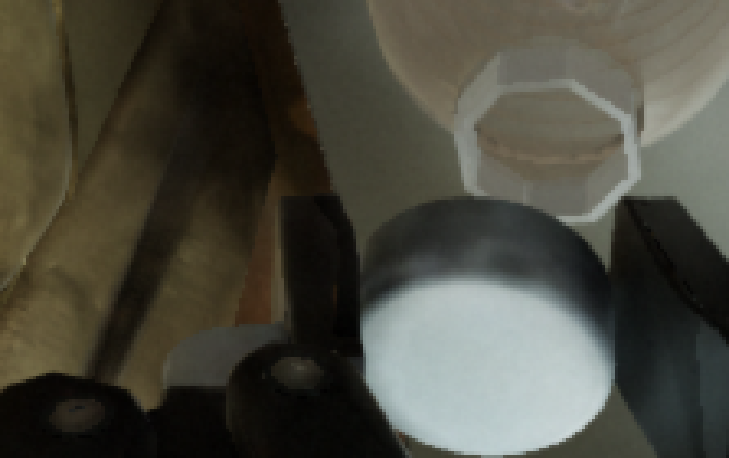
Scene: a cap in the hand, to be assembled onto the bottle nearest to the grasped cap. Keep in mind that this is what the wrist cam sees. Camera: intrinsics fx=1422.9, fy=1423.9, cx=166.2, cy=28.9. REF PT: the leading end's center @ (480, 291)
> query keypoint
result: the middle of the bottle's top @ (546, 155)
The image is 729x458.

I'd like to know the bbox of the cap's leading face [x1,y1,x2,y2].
[354, 193, 612, 380]
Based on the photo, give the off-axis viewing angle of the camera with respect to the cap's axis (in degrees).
44°
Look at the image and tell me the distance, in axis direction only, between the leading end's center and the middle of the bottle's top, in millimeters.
26.7 mm
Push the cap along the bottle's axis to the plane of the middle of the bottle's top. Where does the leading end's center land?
(491, 163)
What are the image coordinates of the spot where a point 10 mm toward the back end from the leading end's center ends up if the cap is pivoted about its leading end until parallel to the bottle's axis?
(474, 348)
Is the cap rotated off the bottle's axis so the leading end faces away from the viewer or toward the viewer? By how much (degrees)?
Toward, 4°
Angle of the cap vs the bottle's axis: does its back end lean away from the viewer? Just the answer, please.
Yes
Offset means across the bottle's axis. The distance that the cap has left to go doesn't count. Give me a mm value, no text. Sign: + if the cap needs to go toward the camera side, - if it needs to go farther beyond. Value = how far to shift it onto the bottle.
2.0
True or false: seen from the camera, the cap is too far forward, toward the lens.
False
